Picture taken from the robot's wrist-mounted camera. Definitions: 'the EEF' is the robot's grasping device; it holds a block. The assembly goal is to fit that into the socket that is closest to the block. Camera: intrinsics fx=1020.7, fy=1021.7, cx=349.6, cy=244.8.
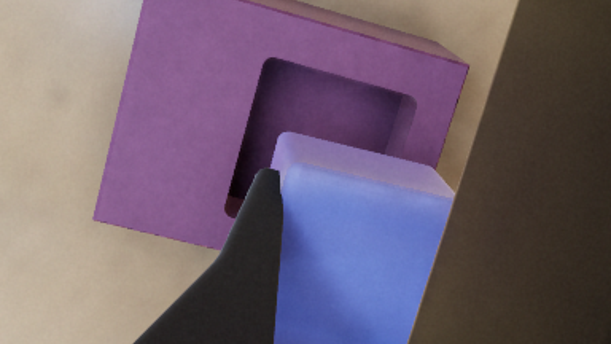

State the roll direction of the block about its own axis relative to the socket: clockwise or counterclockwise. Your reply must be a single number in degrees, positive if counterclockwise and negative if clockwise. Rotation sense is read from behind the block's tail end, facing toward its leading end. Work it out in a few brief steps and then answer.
Across its leading end, its midline runs from [258, 210] to [411, 245]
Matched to the socket, that would run from [259, 208] to [411, 246]
So it's rolled about 1° counterclockwise
Answer: 1
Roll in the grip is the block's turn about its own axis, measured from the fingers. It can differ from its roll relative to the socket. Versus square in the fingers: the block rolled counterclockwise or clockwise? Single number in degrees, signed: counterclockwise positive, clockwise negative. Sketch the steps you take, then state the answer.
Across its leading end, its midline runs from [258, 210] to [411, 245]
Square in the fingers, that would run from [258, 210] to [412, 244]
So it's rolled about 0°
Answer: 0
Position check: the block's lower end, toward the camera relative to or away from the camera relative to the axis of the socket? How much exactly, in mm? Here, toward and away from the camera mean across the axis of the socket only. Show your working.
Leading end at [336, 227], socket at [320, 157]
Gap along the axis ≈ 27.2 mm
Pushed straight in, it lands at [322, 186]
Its miss has a component of 28.1 px away from the camera
Scale that way ≈ 4.78 px/mm
Offset = 28.1 / 4.78 = 5.9 mm
Answer: Away, 5.9 mm
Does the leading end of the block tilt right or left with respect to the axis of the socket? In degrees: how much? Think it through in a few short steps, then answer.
Leading end at [336, 227]
20 mm back along its center line: [350, 264]
If it were straight, that would be at [350, 266]
The difference has a component of 1.7 px right
At about 6.27 px/mm, that's 1.7 / 6.27 = 0.3 mm
Its tail end leans asin(0.3 / 20) = 1° that way, so its leading end points left
Answer: Left, 1 deg
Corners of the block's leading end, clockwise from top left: [279, 127], [435, 165], [389, 320], [238, 289]
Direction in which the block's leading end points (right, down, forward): [-0.13, -0.30, 0.94]
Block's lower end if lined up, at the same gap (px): [334, 195]
